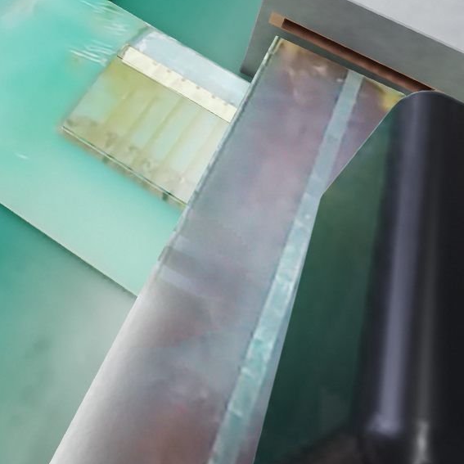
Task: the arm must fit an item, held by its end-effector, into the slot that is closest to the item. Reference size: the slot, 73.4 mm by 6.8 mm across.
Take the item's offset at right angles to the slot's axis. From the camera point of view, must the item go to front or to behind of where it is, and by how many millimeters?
To front, 6.4 mm

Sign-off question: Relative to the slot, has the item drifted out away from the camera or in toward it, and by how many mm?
Out away from the camera, 6.4 mm

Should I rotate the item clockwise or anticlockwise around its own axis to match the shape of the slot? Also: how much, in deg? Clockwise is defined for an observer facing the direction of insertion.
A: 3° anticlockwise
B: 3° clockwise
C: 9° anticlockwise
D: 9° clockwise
A

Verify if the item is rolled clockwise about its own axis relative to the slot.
Yes

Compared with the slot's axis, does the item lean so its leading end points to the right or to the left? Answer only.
Left

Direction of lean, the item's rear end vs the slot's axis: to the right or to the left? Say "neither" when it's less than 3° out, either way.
Right

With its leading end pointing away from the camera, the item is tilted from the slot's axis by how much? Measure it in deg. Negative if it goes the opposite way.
11

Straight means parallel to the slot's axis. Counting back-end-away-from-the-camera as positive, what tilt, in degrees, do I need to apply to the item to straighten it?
11 degrees

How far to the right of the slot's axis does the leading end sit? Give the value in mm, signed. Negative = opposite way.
-2.4

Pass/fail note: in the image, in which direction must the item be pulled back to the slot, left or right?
Right
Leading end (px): (343, 68)
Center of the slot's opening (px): (355, 57)
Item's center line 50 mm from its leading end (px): (314, 141)
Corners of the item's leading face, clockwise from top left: (276, 33), (414, 98), (410, 102), (274, 38)
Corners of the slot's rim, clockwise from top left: (284, 18), (435, 89), (427, 97), (281, 27)
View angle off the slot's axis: 49°
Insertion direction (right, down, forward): [0.51, -0.78, 0.37]
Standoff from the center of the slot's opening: 3.0 mm
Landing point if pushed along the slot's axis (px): (345, 63)
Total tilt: 12°
